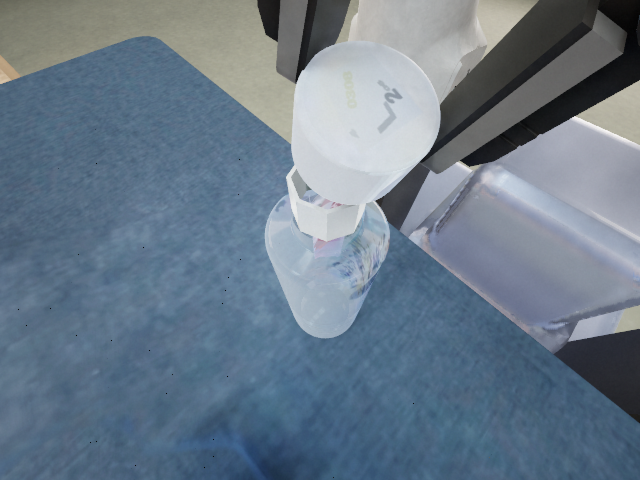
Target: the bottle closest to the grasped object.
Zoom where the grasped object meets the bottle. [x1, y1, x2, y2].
[250, 30, 470, 250]
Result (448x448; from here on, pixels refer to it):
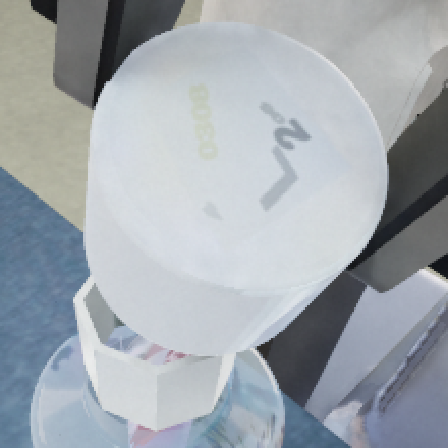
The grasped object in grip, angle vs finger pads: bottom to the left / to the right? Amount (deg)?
5 degrees right
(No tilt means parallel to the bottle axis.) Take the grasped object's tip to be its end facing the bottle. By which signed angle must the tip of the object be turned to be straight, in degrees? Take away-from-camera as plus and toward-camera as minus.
-16°
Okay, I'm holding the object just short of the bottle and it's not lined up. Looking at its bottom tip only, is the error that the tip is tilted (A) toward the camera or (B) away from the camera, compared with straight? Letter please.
B
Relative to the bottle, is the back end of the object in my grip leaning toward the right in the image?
Yes
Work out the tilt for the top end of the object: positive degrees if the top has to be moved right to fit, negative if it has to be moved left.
-9°
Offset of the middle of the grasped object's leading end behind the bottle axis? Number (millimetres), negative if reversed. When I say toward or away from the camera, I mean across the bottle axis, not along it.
1.2
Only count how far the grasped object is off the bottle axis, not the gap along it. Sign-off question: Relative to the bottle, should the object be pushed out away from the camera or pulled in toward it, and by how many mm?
In toward the camera, 1.2 mm
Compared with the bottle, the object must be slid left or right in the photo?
Left
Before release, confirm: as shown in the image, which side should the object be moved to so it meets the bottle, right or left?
Left
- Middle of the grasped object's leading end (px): x=199, y=250
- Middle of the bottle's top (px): x=159, y=301
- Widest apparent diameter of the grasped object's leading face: 229 px
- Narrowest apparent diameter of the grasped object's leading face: 202 px
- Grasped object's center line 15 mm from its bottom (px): x=230, y=182
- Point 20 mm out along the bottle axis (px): x=163, y=192
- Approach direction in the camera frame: [0.00, 0.49, 0.87]
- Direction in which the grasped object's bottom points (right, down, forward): [-0.14, 0.21, 0.97]
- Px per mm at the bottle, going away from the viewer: 4.8
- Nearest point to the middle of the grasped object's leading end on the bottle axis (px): x=161, y=253
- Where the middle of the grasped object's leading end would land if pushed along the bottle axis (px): x=193, y=297
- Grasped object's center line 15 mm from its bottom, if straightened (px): x=211, y=153
